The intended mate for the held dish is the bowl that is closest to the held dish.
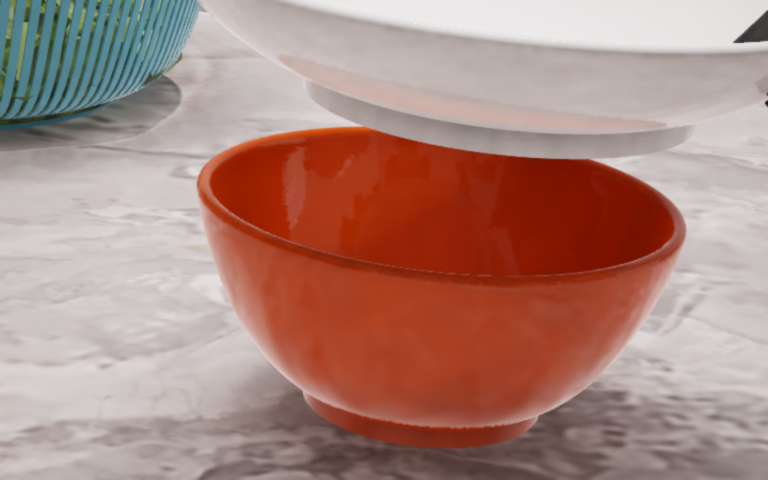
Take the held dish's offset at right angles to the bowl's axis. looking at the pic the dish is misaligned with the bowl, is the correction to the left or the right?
to the left
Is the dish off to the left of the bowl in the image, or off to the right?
It's off to the right.
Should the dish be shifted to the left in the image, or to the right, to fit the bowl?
It should be shifted to the left.
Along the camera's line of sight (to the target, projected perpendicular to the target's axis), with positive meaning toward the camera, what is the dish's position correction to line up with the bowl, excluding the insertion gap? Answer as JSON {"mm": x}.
{"mm": -18.9}
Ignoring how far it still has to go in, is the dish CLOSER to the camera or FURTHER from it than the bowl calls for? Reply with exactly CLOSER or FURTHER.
CLOSER
